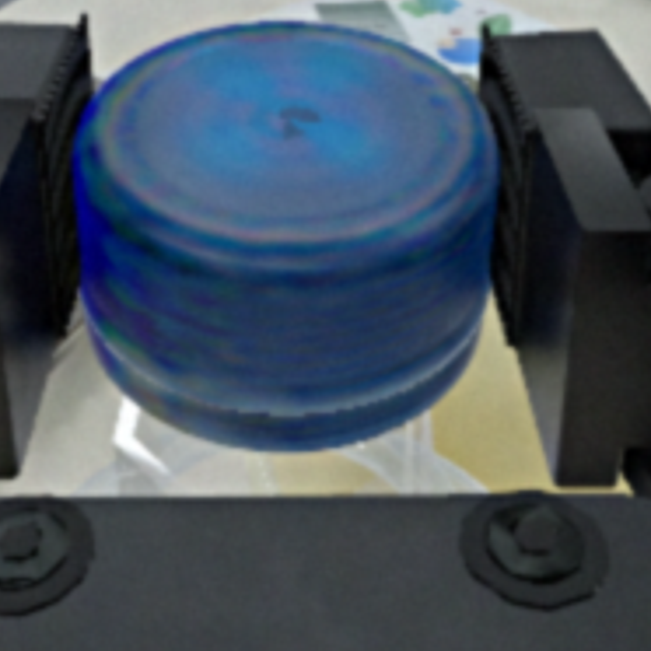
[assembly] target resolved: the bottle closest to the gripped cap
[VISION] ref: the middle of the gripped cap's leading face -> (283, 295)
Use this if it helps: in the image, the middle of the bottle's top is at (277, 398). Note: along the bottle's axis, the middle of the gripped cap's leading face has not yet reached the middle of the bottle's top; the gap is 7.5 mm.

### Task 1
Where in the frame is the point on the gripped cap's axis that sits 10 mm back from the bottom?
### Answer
(285, 196)
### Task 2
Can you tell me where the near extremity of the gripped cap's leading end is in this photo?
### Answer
(285, 458)
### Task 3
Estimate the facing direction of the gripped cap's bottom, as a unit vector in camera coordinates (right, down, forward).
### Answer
[-0.02, 0.85, 0.53]
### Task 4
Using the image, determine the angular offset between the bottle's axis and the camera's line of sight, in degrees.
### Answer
45
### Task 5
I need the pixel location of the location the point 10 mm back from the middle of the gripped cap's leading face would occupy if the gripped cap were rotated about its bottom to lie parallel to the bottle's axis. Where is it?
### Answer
(283, 191)
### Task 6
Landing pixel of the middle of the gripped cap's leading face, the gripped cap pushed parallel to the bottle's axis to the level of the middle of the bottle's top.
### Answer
(284, 366)
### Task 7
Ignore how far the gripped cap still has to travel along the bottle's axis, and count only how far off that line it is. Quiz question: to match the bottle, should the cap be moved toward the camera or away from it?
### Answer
Toward it
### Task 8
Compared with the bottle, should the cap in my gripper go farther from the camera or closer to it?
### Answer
It should go closer to the camera.
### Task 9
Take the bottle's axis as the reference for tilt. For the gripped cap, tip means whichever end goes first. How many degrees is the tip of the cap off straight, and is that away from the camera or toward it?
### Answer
4°, away from the camera
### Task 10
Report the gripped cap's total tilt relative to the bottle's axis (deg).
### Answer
4
